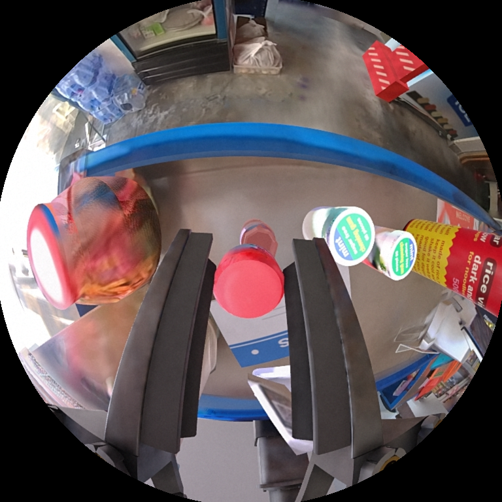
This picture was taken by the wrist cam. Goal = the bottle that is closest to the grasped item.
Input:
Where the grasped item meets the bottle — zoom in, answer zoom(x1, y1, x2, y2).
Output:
zoom(200, 200, 320, 320)
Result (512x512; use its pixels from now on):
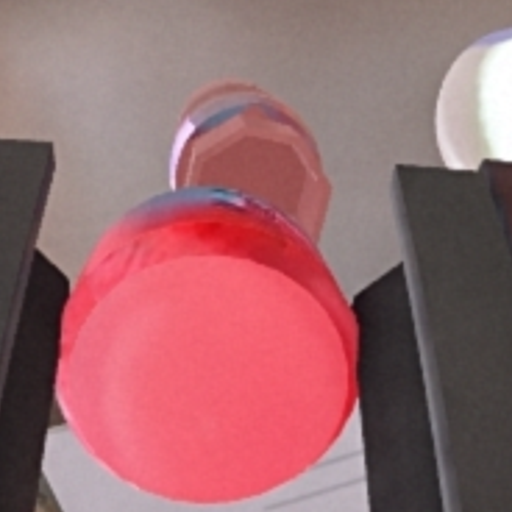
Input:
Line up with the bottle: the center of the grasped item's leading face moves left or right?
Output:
right
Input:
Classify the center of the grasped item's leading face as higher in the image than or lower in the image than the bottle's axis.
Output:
lower
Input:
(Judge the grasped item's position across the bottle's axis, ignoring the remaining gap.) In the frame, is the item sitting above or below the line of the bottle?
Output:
Below
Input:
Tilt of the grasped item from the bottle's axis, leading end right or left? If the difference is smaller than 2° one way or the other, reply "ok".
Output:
ok
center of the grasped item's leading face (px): (206, 311)
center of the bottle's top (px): (257, 200)
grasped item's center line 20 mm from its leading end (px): (208, 393)
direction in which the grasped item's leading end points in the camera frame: [-0.02, -0.24, 0.97]
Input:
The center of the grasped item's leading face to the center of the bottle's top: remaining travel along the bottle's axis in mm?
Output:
Can't tell exactly from nearly end-on: about 28 to 41 mm. A side view would help.
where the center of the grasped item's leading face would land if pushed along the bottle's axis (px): (202, 234)
